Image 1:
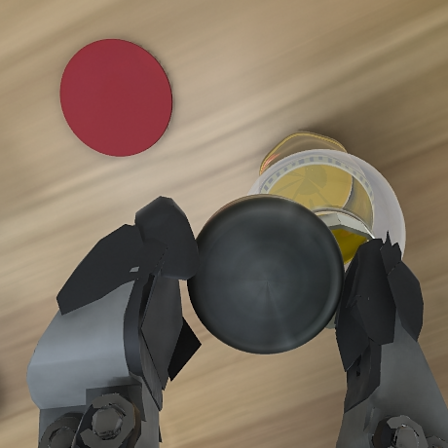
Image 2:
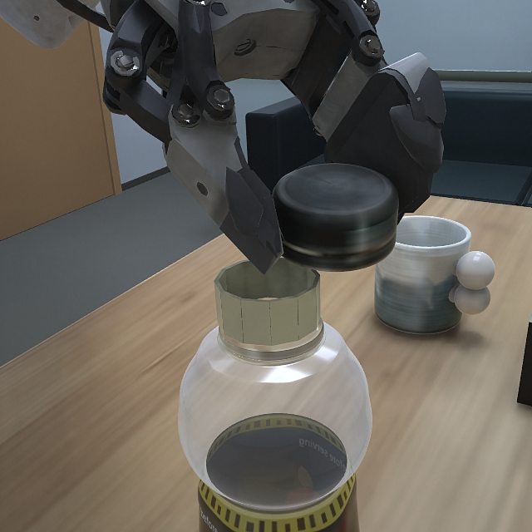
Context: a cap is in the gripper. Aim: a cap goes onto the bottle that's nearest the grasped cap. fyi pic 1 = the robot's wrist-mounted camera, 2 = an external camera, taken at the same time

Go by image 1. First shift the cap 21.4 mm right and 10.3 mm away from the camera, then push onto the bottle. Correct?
Not yet. Tilt the cap's back end 6 deg left and 8 deg away from the camera, pivoting on its leading end. Then make that move, and guide it straight on.
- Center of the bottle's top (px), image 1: (334, 278)
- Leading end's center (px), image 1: (263, 264)
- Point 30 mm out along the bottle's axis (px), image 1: (347, 322)
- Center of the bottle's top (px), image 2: (267, 277)
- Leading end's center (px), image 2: (333, 238)
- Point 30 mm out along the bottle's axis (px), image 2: (263, 192)
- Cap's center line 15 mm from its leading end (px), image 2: (334, 198)
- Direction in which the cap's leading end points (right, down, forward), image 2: [0.04, 0.83, 0.56]
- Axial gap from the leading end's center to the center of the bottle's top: 10.7 mm
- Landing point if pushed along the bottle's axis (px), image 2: (333, 267)
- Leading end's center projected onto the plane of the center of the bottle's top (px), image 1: (265, 252)
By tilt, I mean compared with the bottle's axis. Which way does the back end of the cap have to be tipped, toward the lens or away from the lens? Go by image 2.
Away from the lens
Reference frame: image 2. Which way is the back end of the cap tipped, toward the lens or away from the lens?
Toward the lens
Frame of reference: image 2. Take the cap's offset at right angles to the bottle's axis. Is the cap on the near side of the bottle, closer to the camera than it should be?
No
